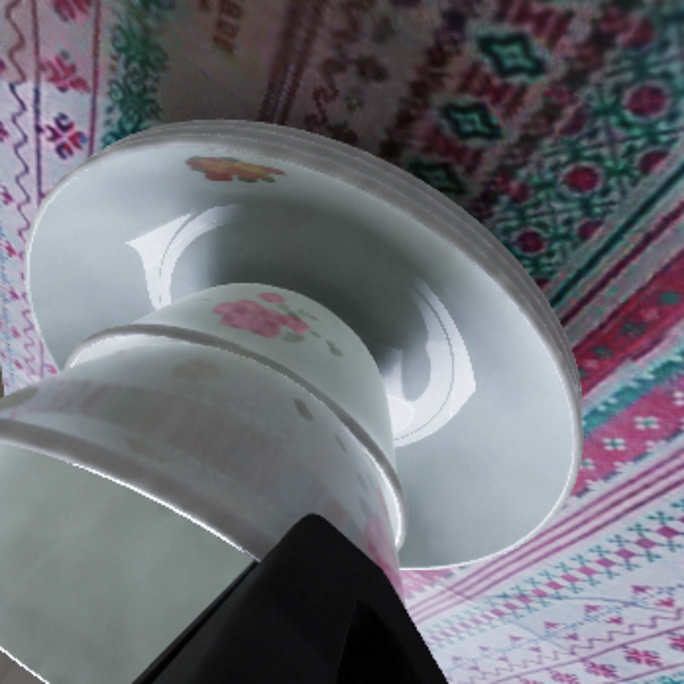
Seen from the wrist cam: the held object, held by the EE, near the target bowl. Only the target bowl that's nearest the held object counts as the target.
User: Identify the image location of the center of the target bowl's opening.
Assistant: (221, 470)
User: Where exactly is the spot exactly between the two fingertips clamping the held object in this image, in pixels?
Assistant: (324, 559)
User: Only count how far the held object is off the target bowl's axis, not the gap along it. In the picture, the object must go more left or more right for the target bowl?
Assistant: More left
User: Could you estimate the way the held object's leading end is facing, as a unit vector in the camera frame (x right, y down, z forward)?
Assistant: [0.37, -0.58, 0.72]
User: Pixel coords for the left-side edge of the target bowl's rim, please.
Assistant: (70, 384)
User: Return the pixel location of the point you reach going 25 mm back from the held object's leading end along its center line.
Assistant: (200, 516)
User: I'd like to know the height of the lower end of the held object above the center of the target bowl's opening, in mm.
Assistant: 5.7
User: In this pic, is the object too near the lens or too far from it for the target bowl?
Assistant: Too near
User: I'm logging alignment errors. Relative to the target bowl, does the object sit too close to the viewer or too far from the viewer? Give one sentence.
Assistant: It sits too close to the viewer.
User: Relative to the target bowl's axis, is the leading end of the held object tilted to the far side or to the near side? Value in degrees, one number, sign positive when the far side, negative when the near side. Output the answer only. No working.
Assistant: +5
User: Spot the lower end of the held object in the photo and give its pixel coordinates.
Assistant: (246, 432)
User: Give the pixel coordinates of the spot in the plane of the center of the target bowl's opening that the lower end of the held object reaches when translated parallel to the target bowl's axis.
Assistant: (255, 415)
